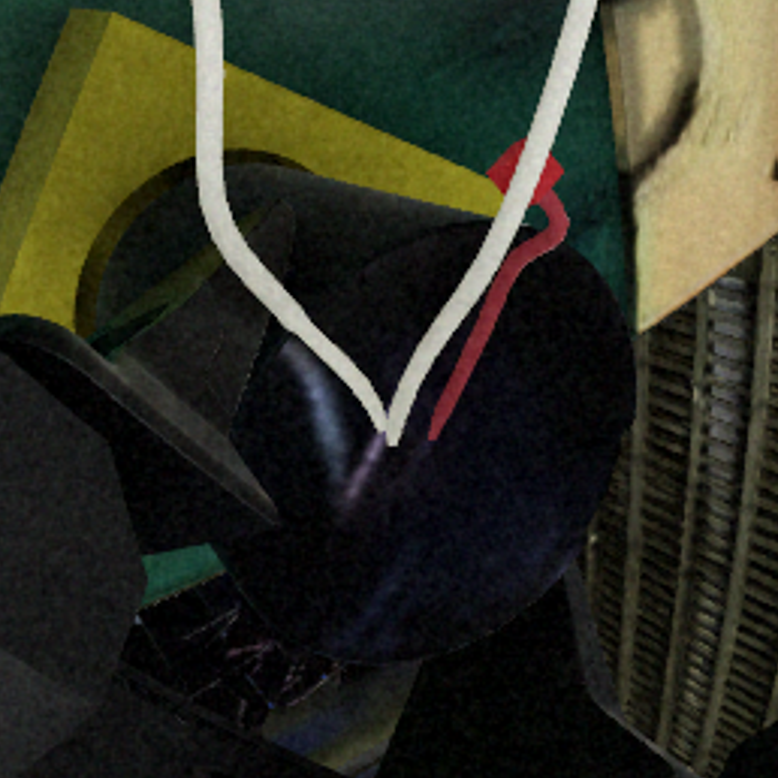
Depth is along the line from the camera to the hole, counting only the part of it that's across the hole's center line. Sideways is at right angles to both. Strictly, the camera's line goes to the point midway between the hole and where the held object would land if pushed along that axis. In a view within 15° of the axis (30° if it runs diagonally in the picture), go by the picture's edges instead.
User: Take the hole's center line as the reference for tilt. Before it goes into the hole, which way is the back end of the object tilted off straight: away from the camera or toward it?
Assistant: The back end is tilted 9.1° toward the camera.
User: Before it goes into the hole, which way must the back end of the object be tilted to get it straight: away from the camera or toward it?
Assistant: The back end must be tilted 9.1° away from the camera.
